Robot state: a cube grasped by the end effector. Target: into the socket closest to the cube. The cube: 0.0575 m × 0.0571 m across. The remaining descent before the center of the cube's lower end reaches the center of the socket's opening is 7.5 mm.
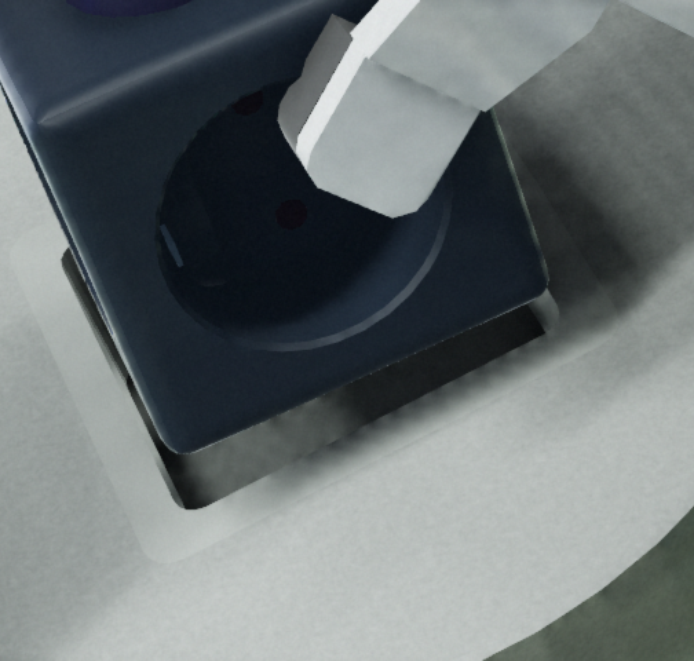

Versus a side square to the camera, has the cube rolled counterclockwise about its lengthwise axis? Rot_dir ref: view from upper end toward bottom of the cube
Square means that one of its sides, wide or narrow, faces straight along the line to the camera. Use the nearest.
Yes
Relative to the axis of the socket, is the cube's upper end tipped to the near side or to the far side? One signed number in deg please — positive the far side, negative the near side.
+12.7
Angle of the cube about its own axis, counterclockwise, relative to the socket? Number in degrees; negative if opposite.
-0.1
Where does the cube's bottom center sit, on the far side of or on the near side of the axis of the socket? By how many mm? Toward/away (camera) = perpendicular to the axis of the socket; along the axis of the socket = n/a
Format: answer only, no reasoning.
9 mm to the near side
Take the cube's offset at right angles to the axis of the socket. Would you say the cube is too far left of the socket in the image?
No
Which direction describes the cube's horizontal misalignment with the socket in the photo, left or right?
Right
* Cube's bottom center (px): (312, 290)
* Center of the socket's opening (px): (302, 284)
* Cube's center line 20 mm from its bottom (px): (268, 176)
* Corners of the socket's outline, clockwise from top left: (54, 252), (411, 72), (570, 320), (182, 518)
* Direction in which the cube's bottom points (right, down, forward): [0.29, 0.78, 0.55]
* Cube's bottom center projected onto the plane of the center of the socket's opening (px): (327, 323)
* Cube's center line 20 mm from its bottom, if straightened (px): (269, 196)
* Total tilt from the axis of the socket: 13.0°
